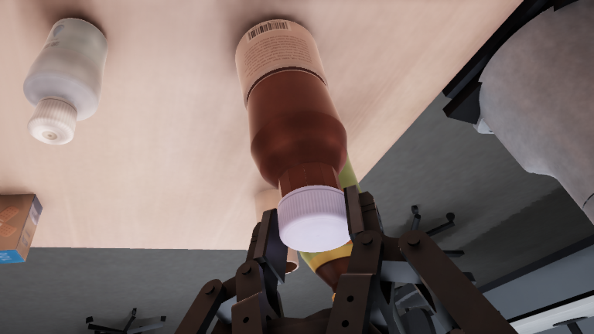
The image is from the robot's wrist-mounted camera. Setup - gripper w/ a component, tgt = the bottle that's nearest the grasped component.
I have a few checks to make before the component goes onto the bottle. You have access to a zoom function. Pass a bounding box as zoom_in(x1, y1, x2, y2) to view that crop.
zoom_in(250, 150, 370, 270)
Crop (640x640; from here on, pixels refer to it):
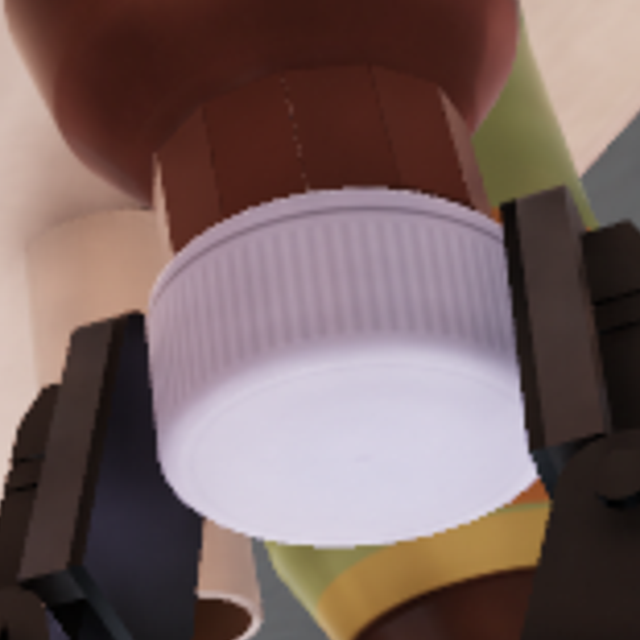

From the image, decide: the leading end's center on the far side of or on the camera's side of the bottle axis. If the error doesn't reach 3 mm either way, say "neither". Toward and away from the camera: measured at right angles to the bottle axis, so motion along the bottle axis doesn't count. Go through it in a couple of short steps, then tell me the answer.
Leading end at [341, 301], bottle at [335, 280]
Gap along the axis ≈ 2.5 mm
Pushed straight on, it lands at [337, 281]
Its miss has a component of 1.0 px away from the camera
Scale that way ≈ 4.66 px/mm
Offset = 1.0 / 4.66 = 0.2 mm
So: neither

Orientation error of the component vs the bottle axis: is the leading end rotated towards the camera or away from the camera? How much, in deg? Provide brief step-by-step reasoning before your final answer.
Leading end at [341, 301]
10 mm back along its center line: [350, 382]
If it were straight, that would be at [360, 384]
The difference has a component of 3.8 px towards the camera
At about 4.39 px/mm, that's 3.8 / 4.39 = 0.9 mm
Its back end leans asin(0.9 / 10) = 5° that way, so its leading end points away from the camera
So: 5 degrees away

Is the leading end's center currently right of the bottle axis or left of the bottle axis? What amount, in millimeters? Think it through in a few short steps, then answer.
Leading end at [341, 301], bottle at [335, 280]
Gap along the axis ≈ 2.5 mm
Pushed straight on, it lands at [337, 281]
Its miss has a component of 1.9 px right
Scale that way ≈ 9.34 px/mm
Offset = 1.9 / 9.34 = 0.2 mm
So: 0.2 mm right

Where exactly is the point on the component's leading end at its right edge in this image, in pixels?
[536, 274]

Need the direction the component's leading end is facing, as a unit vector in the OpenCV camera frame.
[-0.06, -0.75, 0.65]

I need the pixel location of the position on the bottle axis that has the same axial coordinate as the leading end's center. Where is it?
[339, 300]
